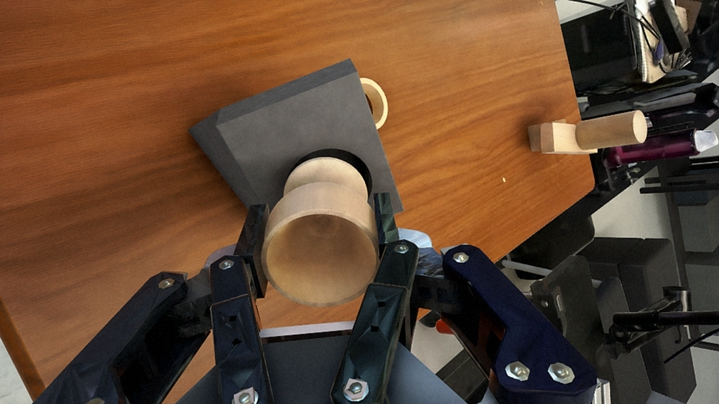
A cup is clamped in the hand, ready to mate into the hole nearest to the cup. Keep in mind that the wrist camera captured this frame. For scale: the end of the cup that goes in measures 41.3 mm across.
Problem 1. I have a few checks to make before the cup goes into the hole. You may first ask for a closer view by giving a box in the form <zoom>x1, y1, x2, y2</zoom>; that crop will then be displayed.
<zoom>200, 120, 410, 330</zoom>
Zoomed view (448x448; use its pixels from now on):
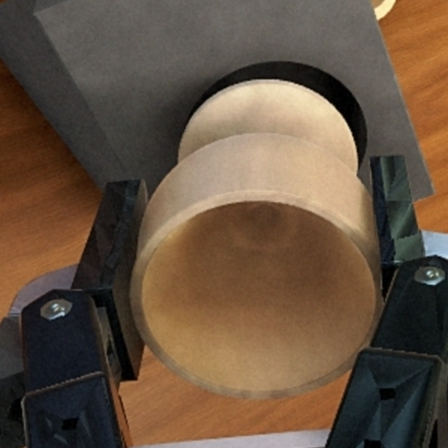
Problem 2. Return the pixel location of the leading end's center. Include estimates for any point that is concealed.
(268, 158)
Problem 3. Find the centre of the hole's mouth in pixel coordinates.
(276, 144)
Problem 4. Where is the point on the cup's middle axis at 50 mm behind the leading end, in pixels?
(261, 279)
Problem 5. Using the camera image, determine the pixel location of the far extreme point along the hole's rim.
(290, 218)
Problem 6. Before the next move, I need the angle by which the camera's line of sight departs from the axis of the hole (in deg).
31°
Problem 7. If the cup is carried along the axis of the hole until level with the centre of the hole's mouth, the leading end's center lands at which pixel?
(266, 143)
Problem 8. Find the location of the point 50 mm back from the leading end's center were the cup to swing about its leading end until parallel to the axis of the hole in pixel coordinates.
(293, 295)
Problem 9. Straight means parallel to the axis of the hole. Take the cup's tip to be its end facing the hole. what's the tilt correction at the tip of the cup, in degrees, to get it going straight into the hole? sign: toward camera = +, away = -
+5°
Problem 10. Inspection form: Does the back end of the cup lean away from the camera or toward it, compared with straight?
The back end leans 5° toward the camera.
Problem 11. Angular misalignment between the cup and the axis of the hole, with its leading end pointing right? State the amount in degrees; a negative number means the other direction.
6
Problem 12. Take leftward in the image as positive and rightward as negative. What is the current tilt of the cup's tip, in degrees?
-6°
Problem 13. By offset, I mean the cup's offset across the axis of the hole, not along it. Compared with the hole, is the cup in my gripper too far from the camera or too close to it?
It's too close to the camera.
